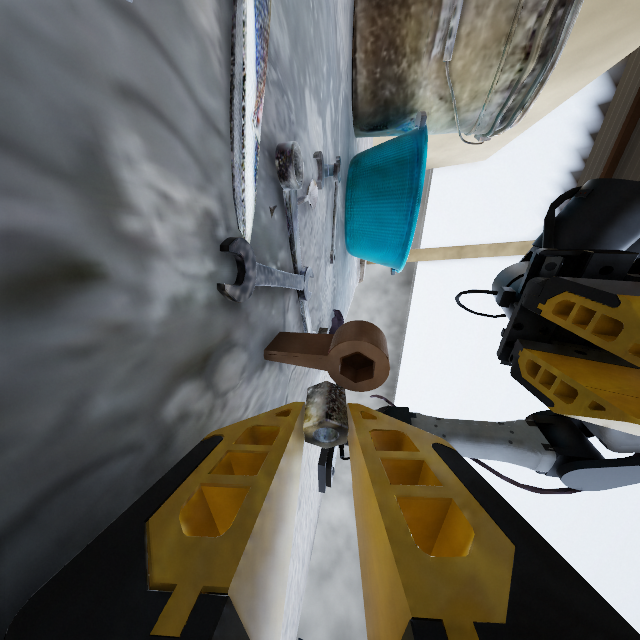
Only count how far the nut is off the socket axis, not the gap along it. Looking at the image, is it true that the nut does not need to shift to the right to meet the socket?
No
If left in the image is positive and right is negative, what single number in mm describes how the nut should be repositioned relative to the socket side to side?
-12 mm
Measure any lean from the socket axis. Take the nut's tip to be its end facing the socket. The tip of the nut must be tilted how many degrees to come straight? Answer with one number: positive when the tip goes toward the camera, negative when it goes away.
-5°
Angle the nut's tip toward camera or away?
away
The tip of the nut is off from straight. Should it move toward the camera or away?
away
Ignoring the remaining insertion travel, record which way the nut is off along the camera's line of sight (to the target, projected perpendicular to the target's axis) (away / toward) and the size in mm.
Away, 5 mm
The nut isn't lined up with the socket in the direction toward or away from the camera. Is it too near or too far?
Too far
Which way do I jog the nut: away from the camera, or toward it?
toward
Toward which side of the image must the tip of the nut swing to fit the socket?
Right
